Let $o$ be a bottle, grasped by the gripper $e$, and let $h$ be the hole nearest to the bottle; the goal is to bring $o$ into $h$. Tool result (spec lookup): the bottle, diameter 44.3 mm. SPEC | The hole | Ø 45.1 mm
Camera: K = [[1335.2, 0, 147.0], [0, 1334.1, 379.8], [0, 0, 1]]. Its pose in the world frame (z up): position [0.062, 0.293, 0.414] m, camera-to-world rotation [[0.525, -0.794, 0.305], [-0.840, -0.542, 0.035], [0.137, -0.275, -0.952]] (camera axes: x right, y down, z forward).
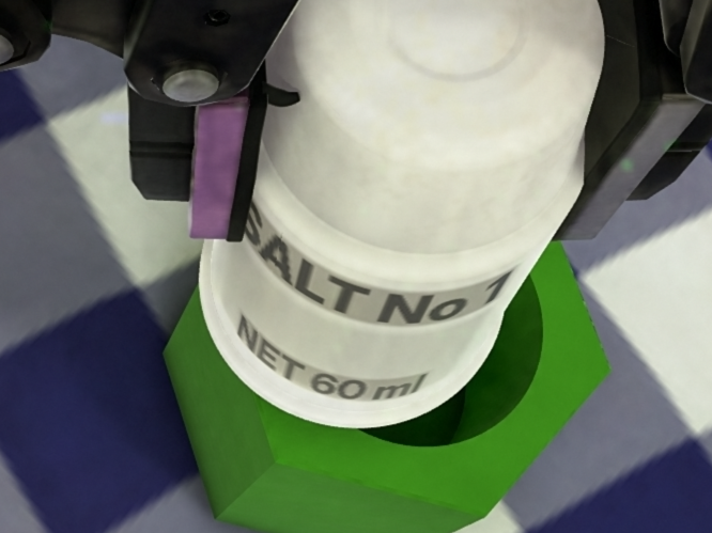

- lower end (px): [350, 283]
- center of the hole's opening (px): [413, 314]
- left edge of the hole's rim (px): [281, 308]
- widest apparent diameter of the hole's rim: 272 px
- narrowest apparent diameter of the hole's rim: 244 px
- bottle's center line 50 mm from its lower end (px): [414, 115]
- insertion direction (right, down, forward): [-0.14, 0.27, 0.95]
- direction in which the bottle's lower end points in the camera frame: [0.00, 0.30, 0.95]
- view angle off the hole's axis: 27°
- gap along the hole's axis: 24.4 mm
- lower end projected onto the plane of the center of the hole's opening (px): [308, 334]

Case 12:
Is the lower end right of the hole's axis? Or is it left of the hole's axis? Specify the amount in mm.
left, 18.1 mm

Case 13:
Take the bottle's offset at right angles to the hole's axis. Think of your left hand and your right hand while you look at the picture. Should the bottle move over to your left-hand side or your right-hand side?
It should move over to the right-hand side.

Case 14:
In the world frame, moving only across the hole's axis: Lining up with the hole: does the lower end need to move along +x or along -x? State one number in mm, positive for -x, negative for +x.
-13.2

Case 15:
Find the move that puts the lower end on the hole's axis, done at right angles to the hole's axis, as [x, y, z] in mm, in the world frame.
[13.2, -13.1, 0.0]

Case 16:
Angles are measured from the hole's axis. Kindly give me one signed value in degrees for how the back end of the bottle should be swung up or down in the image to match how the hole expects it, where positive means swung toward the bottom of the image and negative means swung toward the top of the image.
+2°

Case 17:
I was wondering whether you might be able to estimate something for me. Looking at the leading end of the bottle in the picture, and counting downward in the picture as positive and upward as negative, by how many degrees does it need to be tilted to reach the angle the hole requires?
-2°

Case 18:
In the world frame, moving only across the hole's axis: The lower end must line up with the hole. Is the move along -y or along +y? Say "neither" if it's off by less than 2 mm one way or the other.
-y

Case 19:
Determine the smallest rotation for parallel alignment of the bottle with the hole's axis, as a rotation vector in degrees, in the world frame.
[8, 3, 0]

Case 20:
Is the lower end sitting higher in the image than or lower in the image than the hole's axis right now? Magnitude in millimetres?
lower, 4.2 mm

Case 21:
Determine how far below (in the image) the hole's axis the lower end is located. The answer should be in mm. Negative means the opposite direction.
4.2

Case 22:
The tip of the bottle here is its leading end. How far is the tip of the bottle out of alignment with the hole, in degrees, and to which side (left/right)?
8 degrees, right

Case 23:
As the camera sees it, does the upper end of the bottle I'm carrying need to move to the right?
Yes
